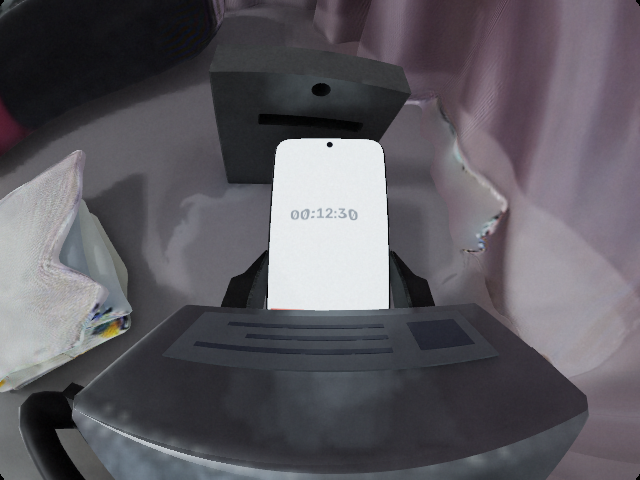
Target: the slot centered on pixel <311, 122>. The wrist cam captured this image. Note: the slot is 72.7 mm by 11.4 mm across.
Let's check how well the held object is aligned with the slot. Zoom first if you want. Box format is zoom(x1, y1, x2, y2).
zoom(110, 40, 440, 370)
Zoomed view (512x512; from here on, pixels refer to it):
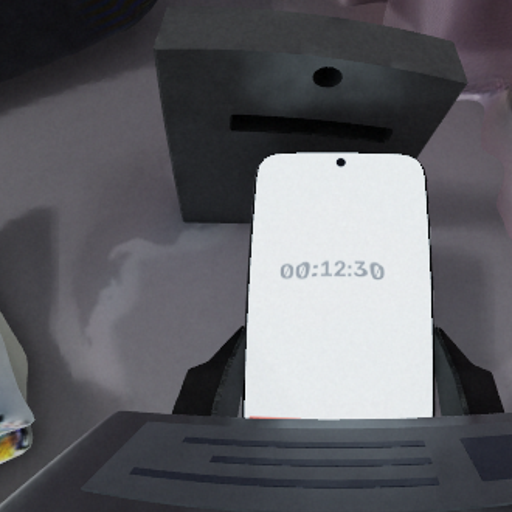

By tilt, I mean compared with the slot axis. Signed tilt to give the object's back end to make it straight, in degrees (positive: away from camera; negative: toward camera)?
-5°

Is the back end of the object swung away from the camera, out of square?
Yes

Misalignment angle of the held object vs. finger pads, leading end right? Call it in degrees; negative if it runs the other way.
0

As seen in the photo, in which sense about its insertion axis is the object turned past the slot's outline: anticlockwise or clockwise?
anticlockwise

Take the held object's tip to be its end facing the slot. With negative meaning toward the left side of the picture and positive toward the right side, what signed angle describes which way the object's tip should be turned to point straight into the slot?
-4°

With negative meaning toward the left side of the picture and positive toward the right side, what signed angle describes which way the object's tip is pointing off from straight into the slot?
+4°

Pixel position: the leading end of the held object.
(340, 155)

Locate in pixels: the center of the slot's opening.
(312, 127)

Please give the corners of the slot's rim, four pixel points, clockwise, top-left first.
(229, 114), (394, 129), (386, 143), (229, 130)

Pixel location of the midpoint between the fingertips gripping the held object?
(339, 326)

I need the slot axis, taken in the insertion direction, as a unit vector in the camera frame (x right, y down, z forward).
[-0.05, -0.96, 0.27]

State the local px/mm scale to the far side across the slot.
1.4

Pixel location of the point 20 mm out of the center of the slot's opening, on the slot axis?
(314, 163)

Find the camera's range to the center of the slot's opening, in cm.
19.2 cm

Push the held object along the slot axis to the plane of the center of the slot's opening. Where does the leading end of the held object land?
(338, 126)

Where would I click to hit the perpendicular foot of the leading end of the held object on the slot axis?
(313, 156)
